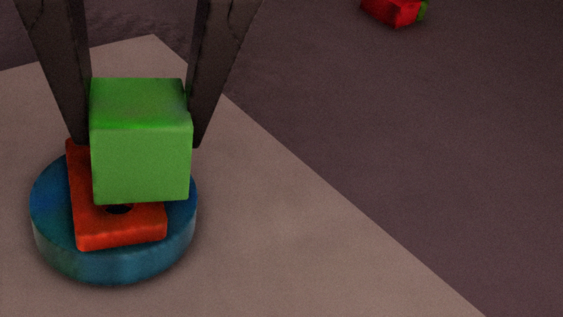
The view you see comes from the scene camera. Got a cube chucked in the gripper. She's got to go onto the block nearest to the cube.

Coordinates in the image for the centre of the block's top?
(113, 177)

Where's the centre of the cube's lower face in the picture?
(139, 174)

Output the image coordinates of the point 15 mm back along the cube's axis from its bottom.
(139, 135)

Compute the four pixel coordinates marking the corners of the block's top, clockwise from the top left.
(63, 136), (144, 129), (169, 223), (74, 238)

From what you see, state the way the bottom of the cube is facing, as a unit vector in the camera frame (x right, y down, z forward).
[-0.16, 0.79, 0.60]

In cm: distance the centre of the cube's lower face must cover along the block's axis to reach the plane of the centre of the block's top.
0.13 cm

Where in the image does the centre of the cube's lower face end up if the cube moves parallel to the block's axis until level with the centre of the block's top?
(139, 177)

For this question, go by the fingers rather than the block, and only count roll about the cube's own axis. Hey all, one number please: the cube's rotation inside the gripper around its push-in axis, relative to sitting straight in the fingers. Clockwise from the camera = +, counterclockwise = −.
-5.1°

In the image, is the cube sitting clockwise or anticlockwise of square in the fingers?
anticlockwise

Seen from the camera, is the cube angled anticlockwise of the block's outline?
No

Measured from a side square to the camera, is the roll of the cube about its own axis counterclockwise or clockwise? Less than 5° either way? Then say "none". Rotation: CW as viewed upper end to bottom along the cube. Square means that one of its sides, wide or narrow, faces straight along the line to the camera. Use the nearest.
none

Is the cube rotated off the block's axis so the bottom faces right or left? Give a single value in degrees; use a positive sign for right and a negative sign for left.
-0.6

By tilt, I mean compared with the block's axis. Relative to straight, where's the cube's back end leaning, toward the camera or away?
It's leaning away from the camera.

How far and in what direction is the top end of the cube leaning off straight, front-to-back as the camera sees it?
4.1° away from the camera
